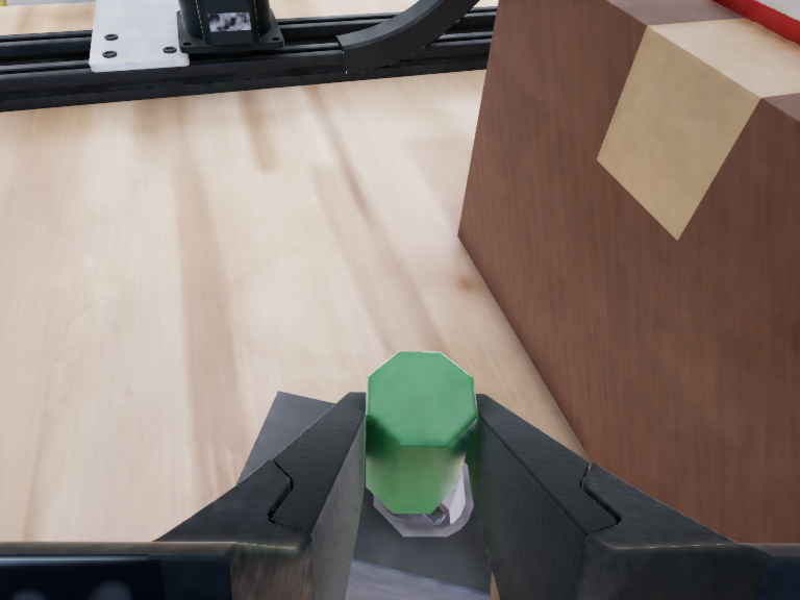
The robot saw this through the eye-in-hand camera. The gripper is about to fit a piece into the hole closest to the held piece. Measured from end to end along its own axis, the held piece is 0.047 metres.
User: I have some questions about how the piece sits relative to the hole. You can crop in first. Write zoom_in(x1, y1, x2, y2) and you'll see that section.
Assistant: zoom_in(270, 350, 520, 600)
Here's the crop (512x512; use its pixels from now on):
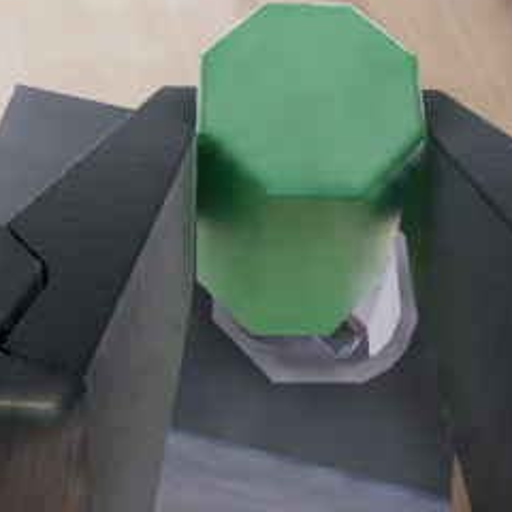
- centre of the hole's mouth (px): (313, 277)
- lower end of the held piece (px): (280, 293)
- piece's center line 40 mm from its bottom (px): (305, 128)
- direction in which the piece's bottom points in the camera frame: [-0.05, 0.66, 0.75]
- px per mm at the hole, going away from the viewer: 7.9

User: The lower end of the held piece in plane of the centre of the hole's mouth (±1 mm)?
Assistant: yes
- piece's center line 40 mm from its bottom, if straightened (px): (306, 121)
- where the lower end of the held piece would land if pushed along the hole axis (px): (280, 295)

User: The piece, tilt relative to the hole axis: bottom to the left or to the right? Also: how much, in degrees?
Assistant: 0.0°

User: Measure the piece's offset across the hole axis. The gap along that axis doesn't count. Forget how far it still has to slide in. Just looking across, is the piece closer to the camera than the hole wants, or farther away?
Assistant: closer

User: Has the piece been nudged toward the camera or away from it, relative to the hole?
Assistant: Toward it

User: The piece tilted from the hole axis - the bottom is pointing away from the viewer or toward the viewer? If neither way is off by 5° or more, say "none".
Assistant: none

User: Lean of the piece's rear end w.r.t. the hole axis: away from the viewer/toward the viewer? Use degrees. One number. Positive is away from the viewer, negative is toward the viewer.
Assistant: -1.0
